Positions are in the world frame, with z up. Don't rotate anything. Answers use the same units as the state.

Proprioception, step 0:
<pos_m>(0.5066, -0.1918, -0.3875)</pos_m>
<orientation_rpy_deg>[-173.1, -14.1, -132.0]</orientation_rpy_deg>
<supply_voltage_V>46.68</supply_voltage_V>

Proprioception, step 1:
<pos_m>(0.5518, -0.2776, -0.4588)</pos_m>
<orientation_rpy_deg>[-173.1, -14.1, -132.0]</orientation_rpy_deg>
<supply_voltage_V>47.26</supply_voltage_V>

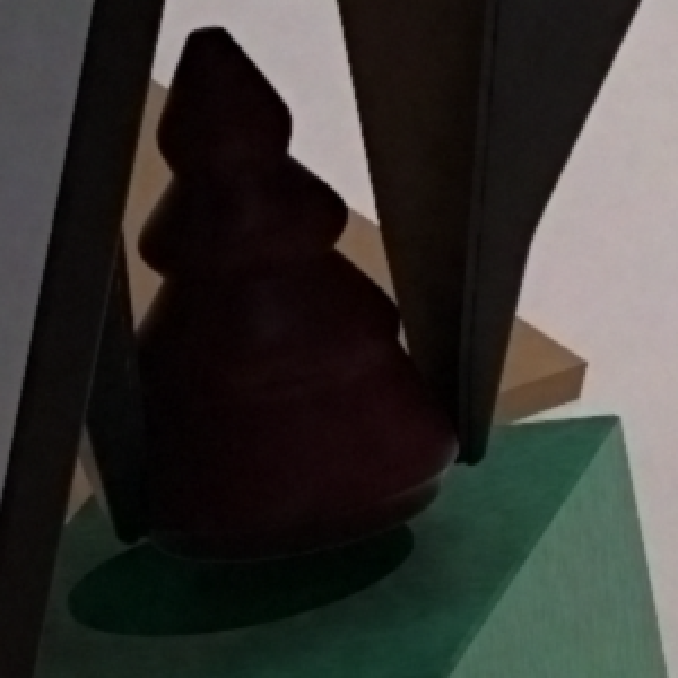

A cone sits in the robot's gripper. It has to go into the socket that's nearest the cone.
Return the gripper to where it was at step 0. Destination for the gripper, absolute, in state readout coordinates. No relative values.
(0.5066, -0.1918, -0.3875)

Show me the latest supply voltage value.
47.26 V
